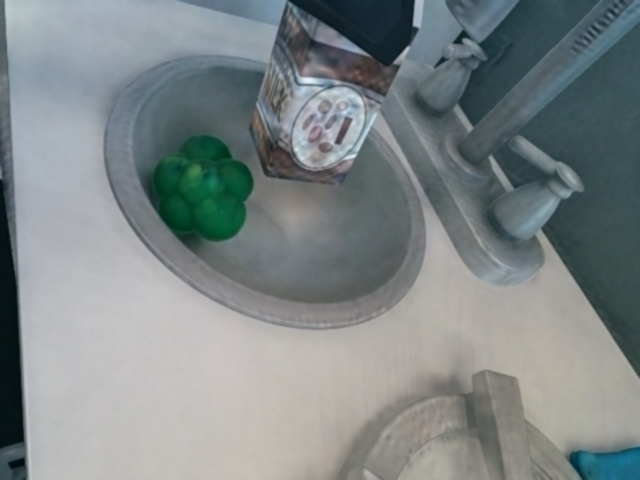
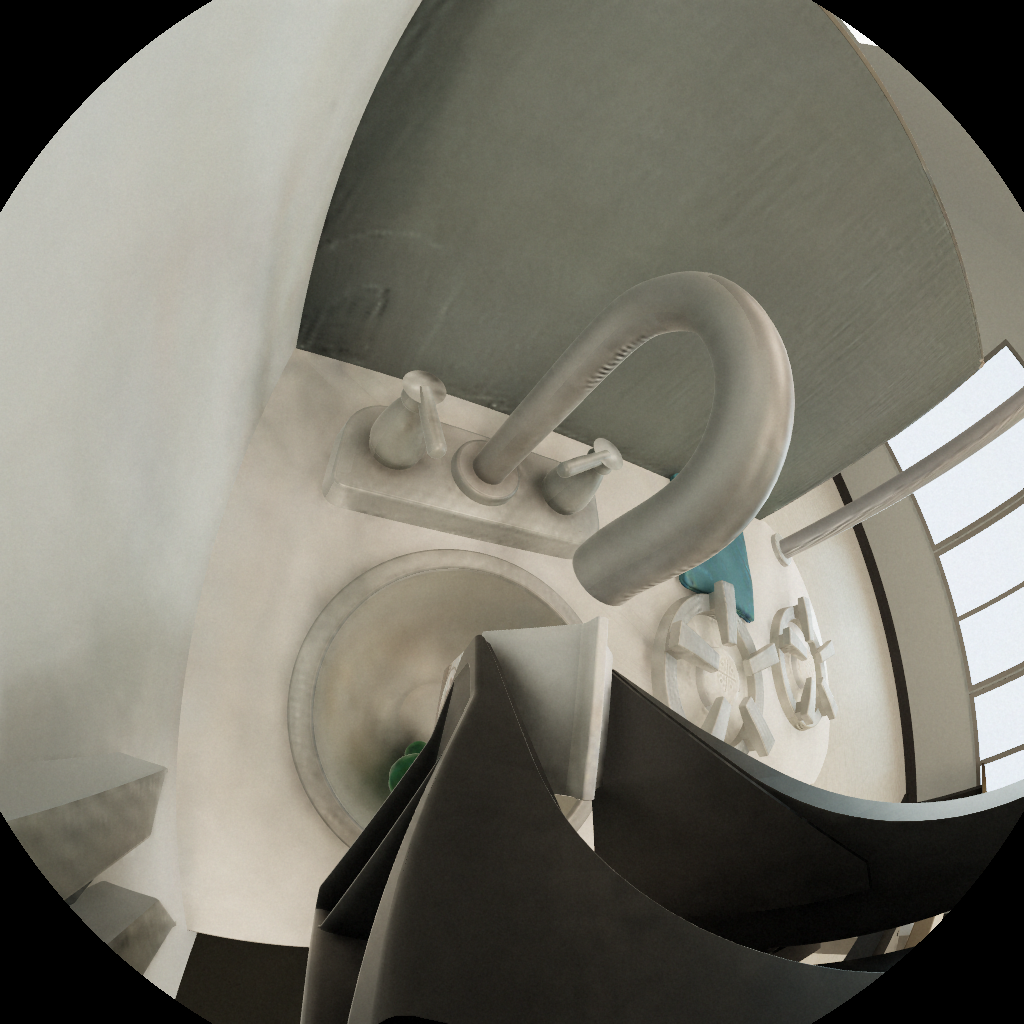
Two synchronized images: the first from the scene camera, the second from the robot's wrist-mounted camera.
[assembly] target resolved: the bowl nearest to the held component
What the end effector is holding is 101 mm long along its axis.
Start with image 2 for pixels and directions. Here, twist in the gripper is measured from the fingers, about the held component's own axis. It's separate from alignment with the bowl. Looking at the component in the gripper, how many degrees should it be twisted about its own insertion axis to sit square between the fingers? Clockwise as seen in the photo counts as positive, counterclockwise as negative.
3°
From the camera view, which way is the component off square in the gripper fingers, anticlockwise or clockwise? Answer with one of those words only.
anticlockwise
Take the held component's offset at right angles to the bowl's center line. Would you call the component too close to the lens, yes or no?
Yes
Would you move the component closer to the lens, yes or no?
No
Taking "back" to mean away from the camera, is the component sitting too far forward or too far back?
too far forward
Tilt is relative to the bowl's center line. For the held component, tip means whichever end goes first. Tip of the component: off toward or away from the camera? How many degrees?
Away, 13°
